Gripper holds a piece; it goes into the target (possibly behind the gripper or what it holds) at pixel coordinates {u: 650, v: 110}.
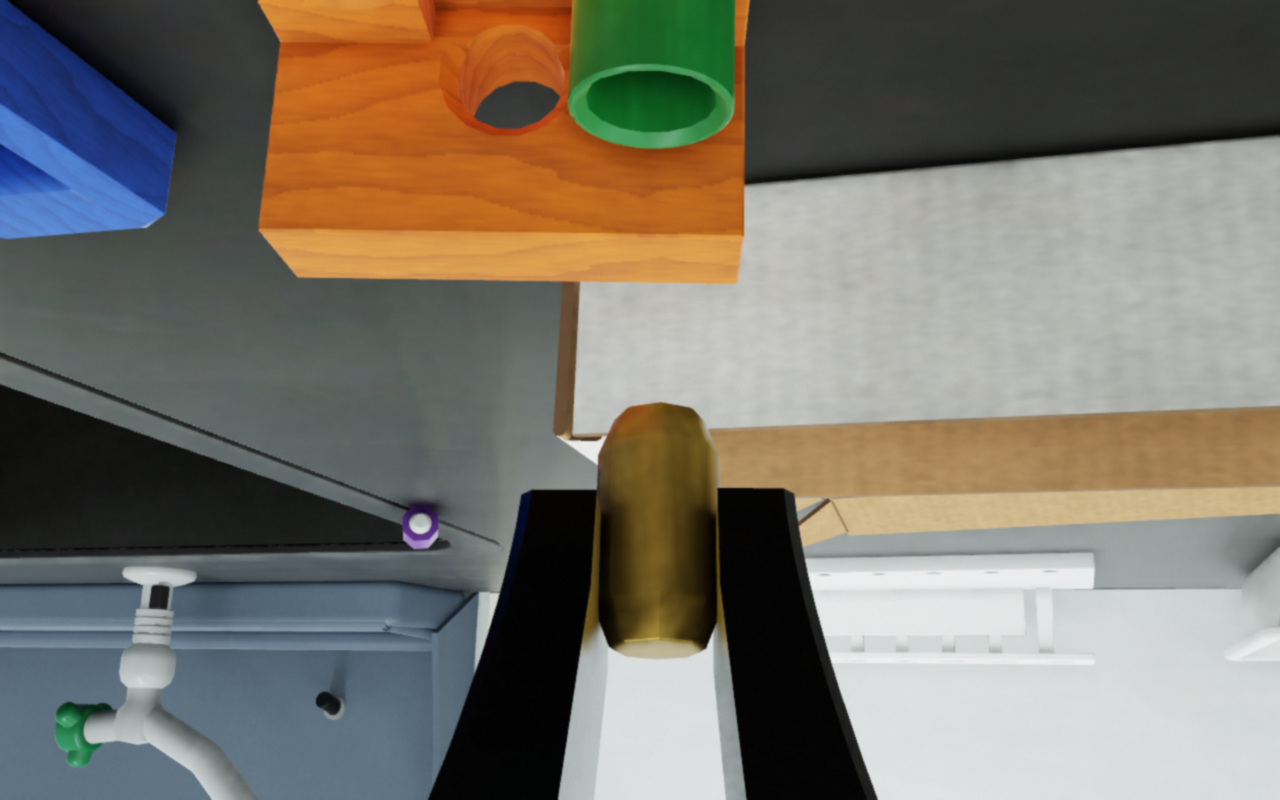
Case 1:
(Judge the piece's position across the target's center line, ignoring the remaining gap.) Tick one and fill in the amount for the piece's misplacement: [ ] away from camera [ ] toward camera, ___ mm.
Toward camera, 2 mm
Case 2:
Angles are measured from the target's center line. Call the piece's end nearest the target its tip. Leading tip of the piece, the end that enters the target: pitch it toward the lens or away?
Toward the lens
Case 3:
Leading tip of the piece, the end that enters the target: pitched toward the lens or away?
Away
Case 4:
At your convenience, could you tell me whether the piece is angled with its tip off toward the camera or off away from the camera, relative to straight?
Away
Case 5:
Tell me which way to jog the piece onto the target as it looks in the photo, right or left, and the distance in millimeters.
Left, 2 millimeters
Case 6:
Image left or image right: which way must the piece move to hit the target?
Image left
